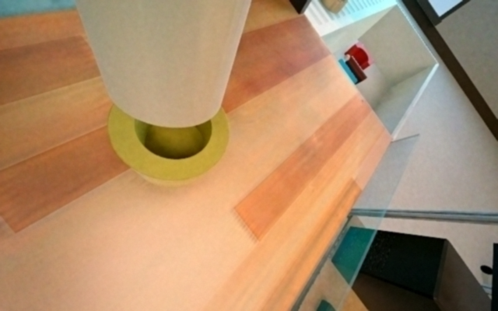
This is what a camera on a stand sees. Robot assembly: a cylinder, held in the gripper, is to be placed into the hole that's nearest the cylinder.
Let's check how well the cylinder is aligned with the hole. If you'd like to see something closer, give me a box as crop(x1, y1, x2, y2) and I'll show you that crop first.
crop(10, 0, 280, 270)
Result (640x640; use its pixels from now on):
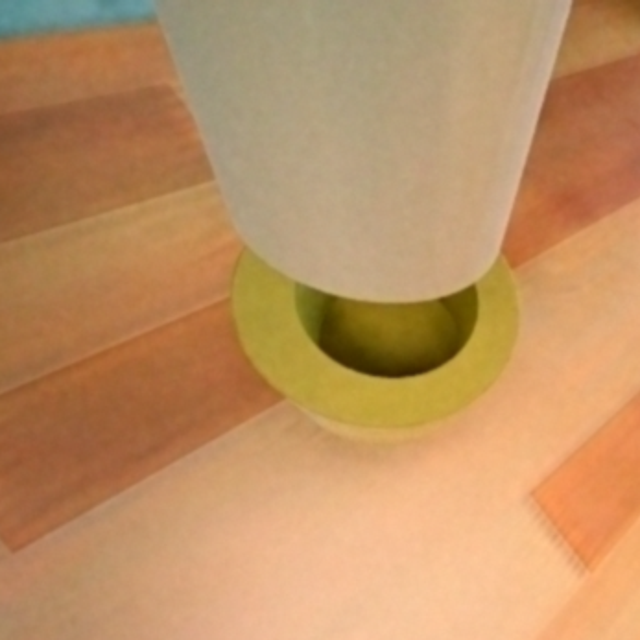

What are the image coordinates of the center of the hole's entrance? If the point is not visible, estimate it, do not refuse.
[394, 296]

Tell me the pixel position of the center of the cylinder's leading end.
[381, 212]

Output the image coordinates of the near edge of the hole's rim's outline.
[394, 378]

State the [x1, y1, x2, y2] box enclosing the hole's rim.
[294, 221, 478, 377]

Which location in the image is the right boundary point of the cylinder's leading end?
[499, 229]

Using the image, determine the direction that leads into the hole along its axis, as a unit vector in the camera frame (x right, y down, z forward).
[-0.39, 0.25, 0.89]

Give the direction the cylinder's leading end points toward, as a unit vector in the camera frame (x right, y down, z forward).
[-0.35, 0.53, 0.77]

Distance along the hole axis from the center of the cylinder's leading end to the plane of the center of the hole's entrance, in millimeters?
30.6 mm

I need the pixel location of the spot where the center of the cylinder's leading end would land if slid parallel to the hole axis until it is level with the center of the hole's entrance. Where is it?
[384, 309]

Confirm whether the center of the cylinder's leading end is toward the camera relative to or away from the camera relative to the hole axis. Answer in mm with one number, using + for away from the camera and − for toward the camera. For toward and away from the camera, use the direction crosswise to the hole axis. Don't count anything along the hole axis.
-2.7

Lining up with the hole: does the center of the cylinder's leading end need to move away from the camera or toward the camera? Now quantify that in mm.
away, 2.7 mm

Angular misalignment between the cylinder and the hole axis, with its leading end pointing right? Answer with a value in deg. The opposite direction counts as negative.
-1

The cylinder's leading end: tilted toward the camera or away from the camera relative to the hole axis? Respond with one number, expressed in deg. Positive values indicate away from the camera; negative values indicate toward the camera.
-17

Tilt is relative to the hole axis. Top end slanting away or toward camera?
away

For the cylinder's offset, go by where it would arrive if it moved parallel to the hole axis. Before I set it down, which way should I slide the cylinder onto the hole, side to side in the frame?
Right

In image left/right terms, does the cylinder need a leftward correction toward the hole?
No
